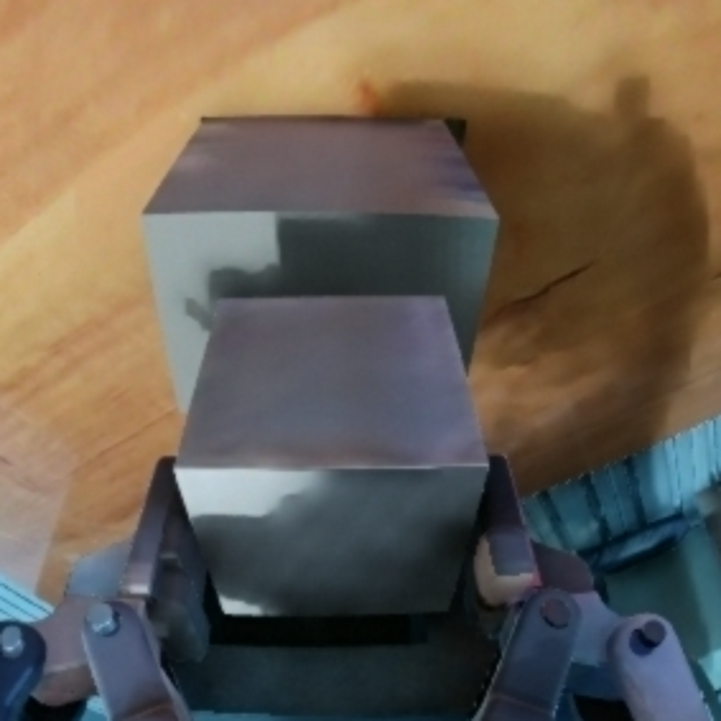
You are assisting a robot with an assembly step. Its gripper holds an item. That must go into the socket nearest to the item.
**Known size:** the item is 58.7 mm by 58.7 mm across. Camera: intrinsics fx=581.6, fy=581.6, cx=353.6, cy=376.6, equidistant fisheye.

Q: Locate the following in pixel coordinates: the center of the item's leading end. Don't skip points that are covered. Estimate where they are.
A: (335, 525)
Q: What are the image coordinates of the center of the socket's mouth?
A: (310, 547)
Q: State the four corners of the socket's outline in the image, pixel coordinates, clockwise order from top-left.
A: (217, 465), (407, 464), (427, 643), (191, 643)
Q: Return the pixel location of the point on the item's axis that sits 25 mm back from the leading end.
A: (333, 469)
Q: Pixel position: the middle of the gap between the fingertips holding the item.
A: (332, 466)
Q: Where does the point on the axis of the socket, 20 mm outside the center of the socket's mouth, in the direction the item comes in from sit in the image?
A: (306, 507)
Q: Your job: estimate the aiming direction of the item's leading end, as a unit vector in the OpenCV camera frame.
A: [-0.01, 0.77, 0.64]
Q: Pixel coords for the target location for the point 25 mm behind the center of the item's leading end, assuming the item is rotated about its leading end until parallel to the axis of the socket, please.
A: (333, 471)
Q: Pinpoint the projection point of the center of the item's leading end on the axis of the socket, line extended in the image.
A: (309, 545)
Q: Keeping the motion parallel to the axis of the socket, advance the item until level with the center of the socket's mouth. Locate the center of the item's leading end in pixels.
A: (335, 528)
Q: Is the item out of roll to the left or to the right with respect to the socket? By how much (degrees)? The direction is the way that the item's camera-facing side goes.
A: 0°
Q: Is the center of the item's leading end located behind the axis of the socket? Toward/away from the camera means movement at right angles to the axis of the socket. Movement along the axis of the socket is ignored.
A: yes
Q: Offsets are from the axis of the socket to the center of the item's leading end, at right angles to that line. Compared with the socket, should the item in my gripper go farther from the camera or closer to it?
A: It should go closer to the camera.
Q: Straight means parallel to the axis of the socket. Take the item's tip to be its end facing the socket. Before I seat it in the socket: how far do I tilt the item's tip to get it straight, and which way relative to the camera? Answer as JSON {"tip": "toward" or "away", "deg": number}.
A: {"tip": "away", "deg": 2}
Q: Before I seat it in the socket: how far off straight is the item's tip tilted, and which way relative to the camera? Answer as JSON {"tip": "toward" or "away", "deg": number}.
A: {"tip": "toward", "deg": 2}
